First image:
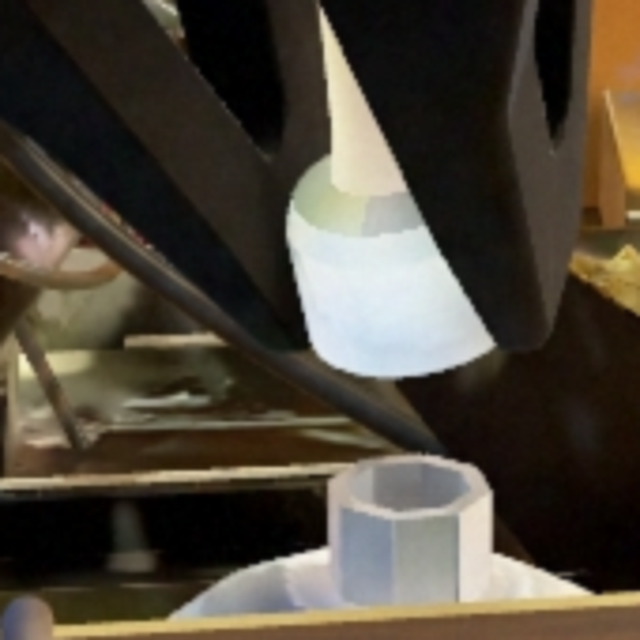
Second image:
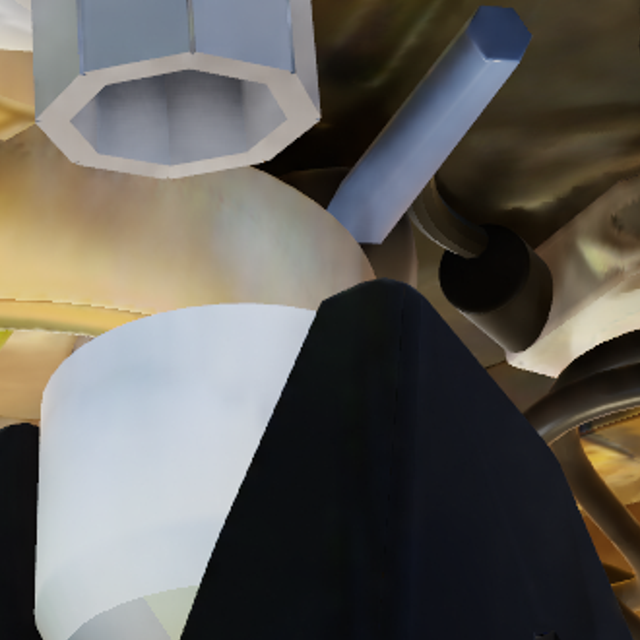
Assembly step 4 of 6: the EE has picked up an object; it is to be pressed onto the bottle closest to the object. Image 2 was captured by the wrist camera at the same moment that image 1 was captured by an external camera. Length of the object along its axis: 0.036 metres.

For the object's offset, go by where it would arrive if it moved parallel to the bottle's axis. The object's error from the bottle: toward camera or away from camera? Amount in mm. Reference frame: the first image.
Away from camera, 2.7 mm.
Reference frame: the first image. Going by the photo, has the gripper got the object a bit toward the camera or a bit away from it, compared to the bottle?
A bit away from the camera, 2.7 mm.
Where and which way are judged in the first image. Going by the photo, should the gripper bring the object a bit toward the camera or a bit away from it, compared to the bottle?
A bit toward the camera, 2.7 mm.
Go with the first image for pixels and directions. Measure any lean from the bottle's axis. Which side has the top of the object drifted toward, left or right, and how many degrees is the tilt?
Left, 9.7°
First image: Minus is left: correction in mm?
-0.6 mm
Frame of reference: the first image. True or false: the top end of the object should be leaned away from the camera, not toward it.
True
